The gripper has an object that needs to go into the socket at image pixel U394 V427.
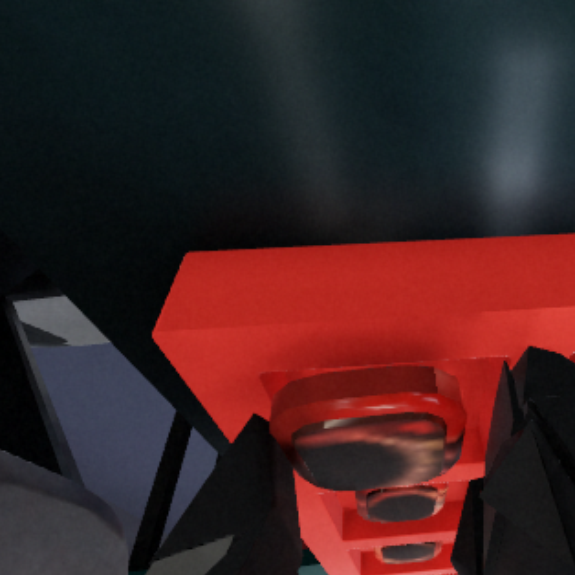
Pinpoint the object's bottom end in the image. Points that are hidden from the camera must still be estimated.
(373, 412)
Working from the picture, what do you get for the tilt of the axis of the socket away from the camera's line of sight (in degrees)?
62°
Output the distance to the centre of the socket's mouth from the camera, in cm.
10.8 cm
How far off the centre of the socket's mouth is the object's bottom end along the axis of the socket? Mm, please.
9 mm
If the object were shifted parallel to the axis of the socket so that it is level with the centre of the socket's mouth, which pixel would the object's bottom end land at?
(372, 375)
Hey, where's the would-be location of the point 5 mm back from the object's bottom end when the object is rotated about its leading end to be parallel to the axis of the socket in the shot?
(374, 436)
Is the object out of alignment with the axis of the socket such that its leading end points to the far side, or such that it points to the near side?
Near side
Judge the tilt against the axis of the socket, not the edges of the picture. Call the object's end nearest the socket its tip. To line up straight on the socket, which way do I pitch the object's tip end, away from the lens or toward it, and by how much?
Away from the lens, 4°
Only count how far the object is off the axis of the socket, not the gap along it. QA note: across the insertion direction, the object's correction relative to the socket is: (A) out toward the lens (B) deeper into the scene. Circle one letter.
B
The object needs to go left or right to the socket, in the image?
Right
